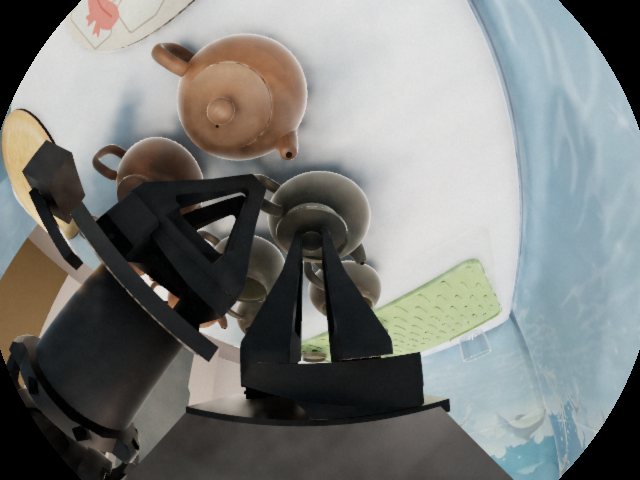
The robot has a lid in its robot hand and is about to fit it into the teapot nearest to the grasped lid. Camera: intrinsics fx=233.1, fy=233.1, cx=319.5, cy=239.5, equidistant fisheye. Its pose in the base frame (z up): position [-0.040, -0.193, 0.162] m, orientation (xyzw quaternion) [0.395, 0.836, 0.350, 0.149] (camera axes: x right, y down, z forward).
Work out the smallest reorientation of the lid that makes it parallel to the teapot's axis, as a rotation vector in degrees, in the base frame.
[3, -4, 0]
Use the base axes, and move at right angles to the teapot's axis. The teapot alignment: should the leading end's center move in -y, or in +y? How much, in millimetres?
17 mm +y
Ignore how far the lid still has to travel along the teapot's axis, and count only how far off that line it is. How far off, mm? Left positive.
5 mm
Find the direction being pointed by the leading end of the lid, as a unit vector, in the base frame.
[-0.07, -0.06, -1.00]
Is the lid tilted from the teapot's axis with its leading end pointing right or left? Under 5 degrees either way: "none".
none
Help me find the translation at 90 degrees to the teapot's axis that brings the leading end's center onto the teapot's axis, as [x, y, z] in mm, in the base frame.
[12.0, 16.8, 0.0]
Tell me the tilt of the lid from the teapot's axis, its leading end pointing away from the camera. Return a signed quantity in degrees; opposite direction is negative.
-5
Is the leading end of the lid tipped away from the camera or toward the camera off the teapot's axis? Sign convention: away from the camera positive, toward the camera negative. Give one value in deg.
-5
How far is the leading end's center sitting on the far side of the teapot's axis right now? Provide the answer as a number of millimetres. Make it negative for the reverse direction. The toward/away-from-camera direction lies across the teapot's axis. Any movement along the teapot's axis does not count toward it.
-20
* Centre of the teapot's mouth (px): (319, 241)
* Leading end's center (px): (311, 223)
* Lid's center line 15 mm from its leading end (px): (311, 240)
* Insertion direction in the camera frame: [-0.03, -0.70, 0.71]
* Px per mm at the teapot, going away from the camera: 1.0
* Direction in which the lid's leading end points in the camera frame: [-0.03, -0.76, 0.65]
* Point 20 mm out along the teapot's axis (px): (320, 262)
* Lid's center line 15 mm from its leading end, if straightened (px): (311, 239)
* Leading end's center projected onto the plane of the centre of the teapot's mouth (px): (311, 220)
